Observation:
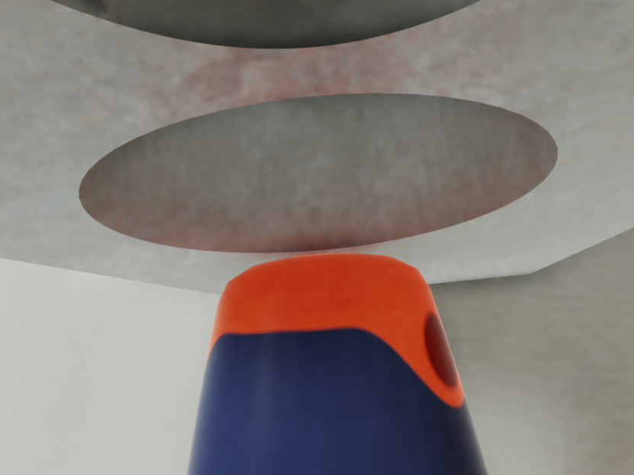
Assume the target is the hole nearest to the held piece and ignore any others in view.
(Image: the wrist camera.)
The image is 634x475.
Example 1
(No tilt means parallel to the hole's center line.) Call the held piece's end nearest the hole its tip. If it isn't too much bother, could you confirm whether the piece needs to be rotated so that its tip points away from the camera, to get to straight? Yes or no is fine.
Yes
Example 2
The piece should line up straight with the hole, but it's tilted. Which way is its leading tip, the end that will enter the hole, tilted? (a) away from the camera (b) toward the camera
b
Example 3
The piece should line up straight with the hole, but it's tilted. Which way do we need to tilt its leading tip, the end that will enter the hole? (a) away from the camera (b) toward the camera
a
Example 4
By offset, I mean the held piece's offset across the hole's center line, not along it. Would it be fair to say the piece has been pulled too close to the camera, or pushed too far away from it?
pushed
